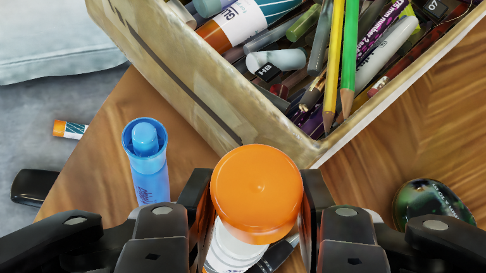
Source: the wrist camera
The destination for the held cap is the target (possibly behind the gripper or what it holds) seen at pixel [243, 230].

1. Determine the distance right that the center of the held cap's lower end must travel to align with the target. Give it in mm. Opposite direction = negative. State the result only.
0
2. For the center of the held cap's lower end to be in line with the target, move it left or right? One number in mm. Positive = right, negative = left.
0
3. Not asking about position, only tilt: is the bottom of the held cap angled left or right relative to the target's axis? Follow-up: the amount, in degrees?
right, 10°
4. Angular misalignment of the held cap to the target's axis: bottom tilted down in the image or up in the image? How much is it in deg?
up, 1°
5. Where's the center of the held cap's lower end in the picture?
[258, 205]
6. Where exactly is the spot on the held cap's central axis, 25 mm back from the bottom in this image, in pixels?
[258, 185]
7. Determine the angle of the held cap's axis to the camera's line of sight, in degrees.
13°
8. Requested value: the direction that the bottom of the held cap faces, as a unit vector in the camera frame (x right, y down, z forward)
[0.03, 0.37, 0.93]
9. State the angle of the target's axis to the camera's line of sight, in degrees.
14°
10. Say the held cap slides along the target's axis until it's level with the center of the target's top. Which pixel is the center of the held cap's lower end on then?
[243, 224]
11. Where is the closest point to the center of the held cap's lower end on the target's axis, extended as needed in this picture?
[258, 211]
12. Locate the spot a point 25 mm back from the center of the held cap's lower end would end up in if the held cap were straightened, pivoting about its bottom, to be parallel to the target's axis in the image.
[273, 184]
